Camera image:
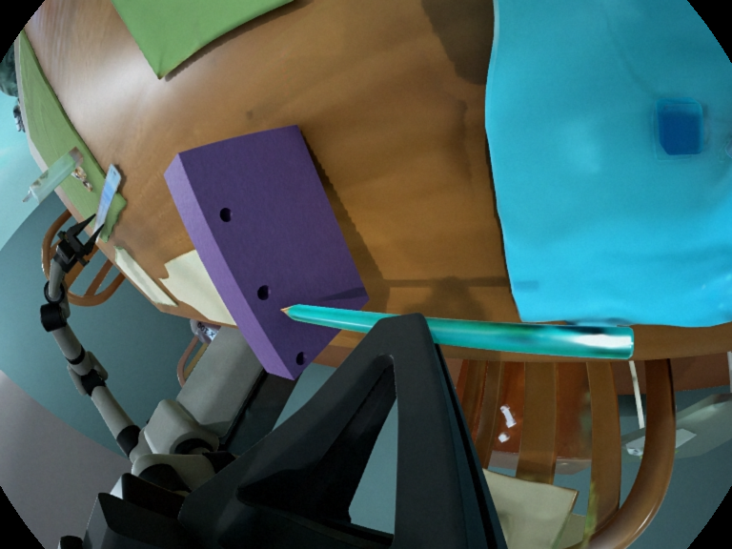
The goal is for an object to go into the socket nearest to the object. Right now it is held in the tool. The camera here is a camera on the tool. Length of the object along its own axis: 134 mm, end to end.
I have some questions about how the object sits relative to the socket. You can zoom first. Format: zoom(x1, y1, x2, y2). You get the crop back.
zoom(240, 250, 340, 350)
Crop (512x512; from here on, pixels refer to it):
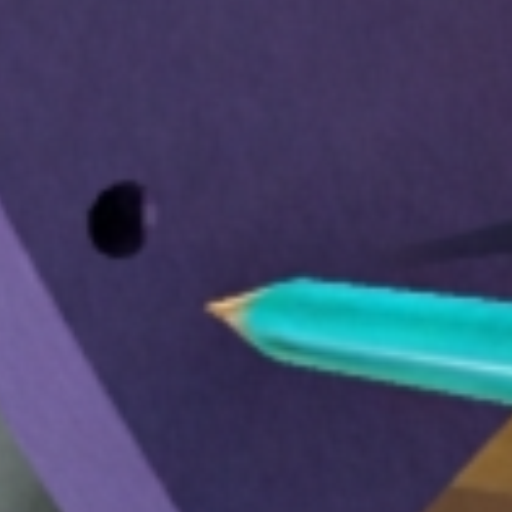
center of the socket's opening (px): (123, 219)
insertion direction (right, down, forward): [-0.79, 0.08, 0.61]
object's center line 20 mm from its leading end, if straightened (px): (347, 307)
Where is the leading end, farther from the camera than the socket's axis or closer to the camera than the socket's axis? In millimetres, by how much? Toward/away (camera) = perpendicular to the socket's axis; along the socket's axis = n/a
3.5 mm farther
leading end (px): (209, 306)
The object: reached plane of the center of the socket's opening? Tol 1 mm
no
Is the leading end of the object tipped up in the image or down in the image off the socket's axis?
up
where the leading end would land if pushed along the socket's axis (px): (156, 306)
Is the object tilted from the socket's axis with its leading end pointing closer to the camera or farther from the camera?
farther
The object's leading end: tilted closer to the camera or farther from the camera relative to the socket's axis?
farther
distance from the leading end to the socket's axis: 9.2 mm
